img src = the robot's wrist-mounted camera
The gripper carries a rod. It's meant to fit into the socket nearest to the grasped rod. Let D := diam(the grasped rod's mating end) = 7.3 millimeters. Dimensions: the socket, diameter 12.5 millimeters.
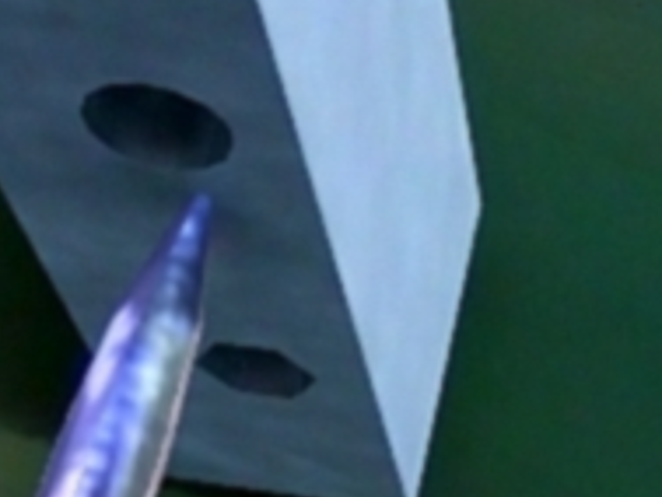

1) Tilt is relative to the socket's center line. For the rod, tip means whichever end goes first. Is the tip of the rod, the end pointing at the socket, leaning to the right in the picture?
Yes
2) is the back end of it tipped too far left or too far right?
left
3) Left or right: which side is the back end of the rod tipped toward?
Left
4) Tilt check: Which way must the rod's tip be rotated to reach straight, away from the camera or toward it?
The tip must be rotated 7° toward the camera.
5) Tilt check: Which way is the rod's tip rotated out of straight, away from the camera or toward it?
The tip is rotated 7° away from the camera.
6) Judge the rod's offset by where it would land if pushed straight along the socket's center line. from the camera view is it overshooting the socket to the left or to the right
to the right
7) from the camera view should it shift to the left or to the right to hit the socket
to the left
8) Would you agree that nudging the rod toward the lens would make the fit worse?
No
